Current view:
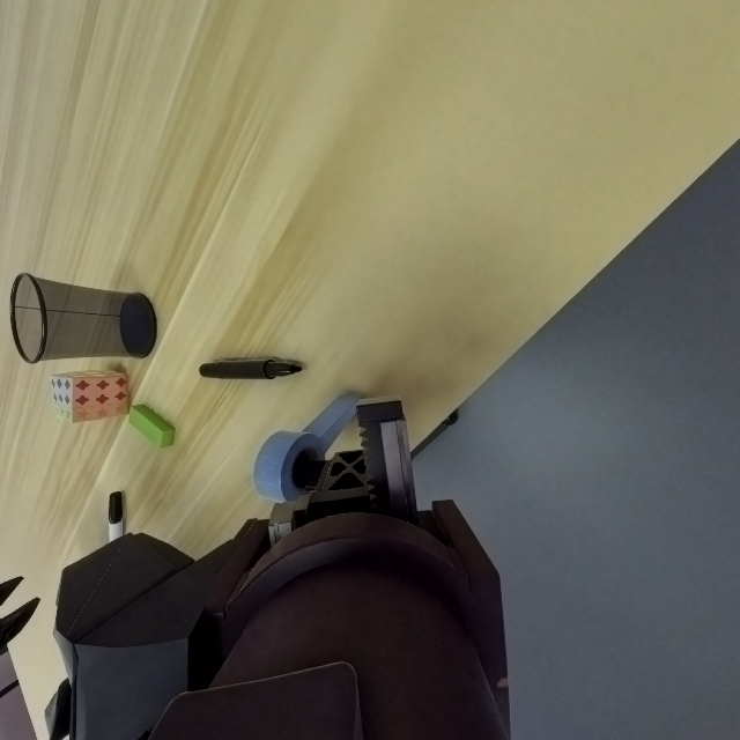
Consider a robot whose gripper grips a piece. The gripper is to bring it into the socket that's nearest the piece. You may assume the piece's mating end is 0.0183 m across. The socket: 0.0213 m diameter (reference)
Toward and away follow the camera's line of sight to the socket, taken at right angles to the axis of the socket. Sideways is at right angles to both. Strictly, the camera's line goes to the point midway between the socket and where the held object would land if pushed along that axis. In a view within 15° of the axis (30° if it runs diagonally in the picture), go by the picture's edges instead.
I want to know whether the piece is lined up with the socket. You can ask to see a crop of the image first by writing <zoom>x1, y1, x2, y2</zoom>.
<zoom>260, 400, 380, 520</zoom>
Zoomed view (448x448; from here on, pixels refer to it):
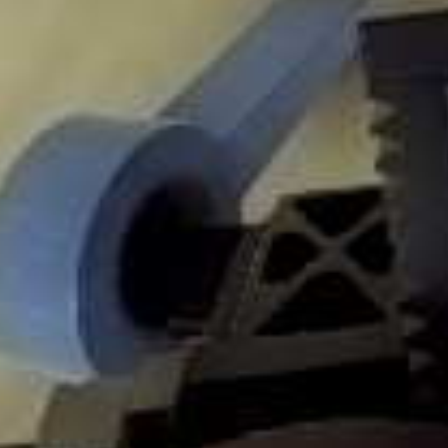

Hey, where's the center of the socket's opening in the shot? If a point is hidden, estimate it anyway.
(168, 253)

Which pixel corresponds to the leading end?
(196, 285)

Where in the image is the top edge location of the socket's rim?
(187, 181)

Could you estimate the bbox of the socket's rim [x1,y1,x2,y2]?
[118, 180, 211, 330]

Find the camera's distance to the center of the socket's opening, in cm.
16.5 cm

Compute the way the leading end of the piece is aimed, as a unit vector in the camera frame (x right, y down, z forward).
[-0.94, 0.09, 0.33]

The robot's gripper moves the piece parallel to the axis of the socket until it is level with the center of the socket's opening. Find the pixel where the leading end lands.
(182, 282)

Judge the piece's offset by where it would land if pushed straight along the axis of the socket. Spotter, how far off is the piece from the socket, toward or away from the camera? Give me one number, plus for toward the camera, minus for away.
-5.3 mm

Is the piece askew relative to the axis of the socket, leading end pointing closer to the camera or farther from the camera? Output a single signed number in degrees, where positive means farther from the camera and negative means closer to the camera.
-4

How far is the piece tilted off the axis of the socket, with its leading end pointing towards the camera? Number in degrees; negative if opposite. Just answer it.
4
